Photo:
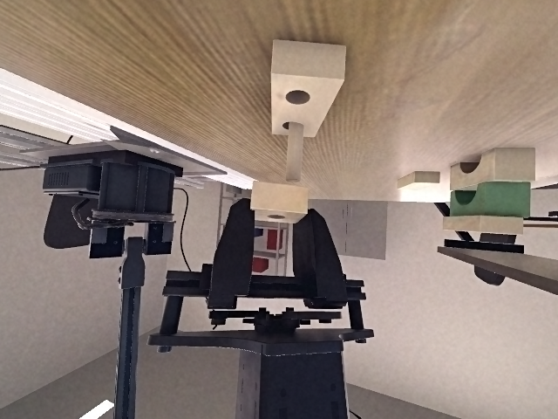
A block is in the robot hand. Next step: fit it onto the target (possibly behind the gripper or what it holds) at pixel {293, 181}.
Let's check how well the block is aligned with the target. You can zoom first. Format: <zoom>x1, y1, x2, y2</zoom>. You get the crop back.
<zoom>230, 140, 330, 240</zoom>
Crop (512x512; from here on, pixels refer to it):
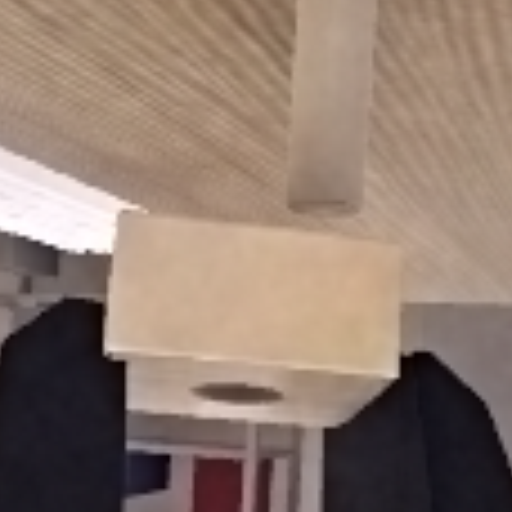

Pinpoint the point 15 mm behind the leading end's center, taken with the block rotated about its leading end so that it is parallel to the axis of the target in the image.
[236, 397]

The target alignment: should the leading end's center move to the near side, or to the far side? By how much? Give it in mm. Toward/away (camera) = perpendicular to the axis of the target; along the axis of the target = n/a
Hard to tell from this view: probably between 1 mm to the near side and 12 mm to the far side. I'd look again from closer, or from another side.

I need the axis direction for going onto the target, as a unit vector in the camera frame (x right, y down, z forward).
[0.06, -1.00, 0.04]

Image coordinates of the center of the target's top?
[324, 211]

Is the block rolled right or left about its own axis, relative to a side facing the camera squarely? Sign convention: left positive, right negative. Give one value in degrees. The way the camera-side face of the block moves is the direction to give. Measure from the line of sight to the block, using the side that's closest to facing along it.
-6

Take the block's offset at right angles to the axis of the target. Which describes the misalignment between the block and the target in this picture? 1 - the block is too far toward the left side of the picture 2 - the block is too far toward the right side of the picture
1

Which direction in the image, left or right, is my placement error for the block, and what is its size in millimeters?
Left, 9 mm

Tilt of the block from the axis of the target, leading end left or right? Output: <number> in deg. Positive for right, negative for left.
0

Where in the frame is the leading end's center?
[244, 268]

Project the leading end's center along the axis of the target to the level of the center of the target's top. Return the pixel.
[248, 203]

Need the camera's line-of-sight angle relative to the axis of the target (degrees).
80 degrees

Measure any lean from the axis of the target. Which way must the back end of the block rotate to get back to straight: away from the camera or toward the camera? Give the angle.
Away from the camera, 12°

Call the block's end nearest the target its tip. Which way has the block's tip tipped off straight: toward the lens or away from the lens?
Away from the lens, by 12°.

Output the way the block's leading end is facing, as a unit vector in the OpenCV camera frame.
[0.06, -0.97, 0.25]

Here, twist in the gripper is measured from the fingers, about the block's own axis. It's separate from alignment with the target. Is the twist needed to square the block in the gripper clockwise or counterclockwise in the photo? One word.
clockwise

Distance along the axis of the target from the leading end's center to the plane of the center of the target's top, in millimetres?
8 mm
